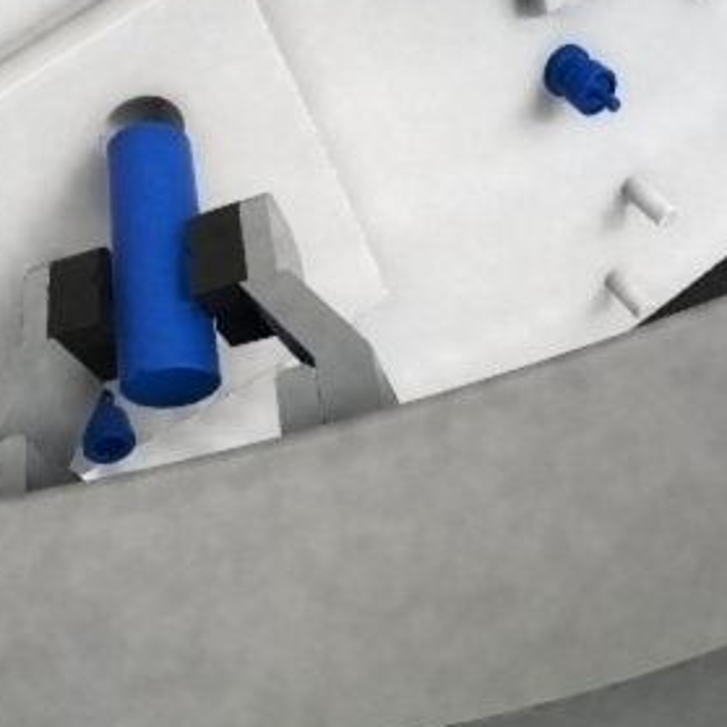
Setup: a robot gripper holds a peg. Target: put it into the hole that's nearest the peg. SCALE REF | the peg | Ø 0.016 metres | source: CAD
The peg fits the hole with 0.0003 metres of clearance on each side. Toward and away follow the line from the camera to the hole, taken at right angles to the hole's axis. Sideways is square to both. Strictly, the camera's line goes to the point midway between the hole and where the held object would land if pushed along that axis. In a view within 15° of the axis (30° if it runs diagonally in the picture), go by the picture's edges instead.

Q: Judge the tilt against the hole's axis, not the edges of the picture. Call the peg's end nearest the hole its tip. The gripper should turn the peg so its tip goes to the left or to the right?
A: So the tip goes to the left.
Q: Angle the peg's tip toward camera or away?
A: away
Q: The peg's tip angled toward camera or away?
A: toward
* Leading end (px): (148, 149)
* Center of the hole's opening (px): (142, 135)
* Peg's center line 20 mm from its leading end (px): (156, 236)
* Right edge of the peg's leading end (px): (189, 137)
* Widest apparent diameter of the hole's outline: 87 px
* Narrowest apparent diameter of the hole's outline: 72 px
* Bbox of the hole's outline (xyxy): [100, 96, 183, 172]
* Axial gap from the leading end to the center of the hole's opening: 6 mm
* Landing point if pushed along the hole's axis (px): (140, 134)
